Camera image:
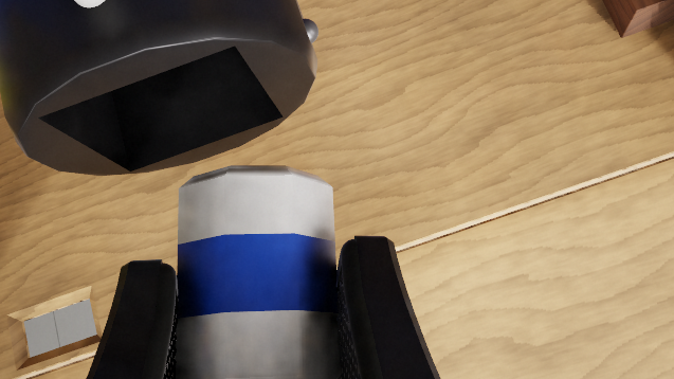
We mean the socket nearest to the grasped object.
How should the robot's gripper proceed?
Swing the grasped object's back end 14.9° right, pivoting on its leading end. Move the grasped object 8.8 mm left. Then slide it straight in.
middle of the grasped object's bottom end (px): (255, 182)
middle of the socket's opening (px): (175, 117)
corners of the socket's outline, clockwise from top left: (36, 117), (235, 45), (284, 117), (130, 172)
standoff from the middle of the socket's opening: 12.7 mm
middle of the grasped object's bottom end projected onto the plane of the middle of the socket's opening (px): (233, 107)
